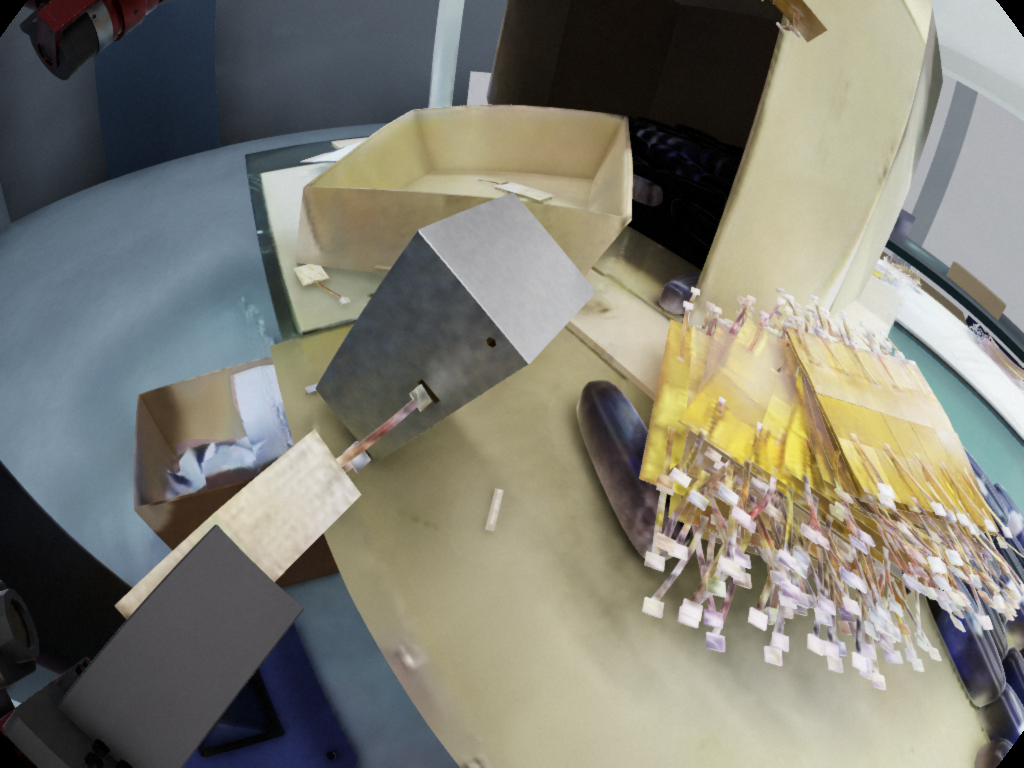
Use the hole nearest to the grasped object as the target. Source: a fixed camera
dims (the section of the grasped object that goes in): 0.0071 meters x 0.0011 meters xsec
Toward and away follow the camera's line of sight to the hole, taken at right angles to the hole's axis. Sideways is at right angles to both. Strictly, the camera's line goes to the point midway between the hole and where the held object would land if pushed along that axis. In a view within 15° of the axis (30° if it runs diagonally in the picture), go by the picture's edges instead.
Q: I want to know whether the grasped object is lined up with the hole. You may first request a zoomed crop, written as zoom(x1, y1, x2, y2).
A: zoom(340, 360, 450, 470)
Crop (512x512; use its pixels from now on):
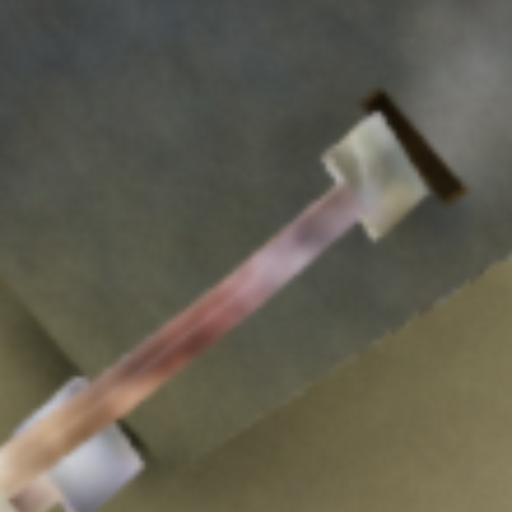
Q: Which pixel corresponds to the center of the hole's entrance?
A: (413, 146)
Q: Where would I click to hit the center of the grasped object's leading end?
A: (401, 153)
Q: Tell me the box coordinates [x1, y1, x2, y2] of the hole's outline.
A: [364, 90, 464, 201]
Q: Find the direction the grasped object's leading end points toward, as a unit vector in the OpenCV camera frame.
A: [0.46, -0.48, 0.75]
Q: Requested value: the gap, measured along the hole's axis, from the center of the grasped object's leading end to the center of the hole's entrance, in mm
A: 1 mm
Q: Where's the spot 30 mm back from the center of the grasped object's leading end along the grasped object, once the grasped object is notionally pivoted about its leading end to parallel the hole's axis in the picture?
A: (121, 405)
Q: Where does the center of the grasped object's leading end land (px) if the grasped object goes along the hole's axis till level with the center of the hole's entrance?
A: (410, 145)
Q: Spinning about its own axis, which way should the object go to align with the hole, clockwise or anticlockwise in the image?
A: It should go anticlockwise.
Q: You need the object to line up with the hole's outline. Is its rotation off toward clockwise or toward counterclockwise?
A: It's off toward clockwise.
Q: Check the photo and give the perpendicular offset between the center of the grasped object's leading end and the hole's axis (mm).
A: 0 mm
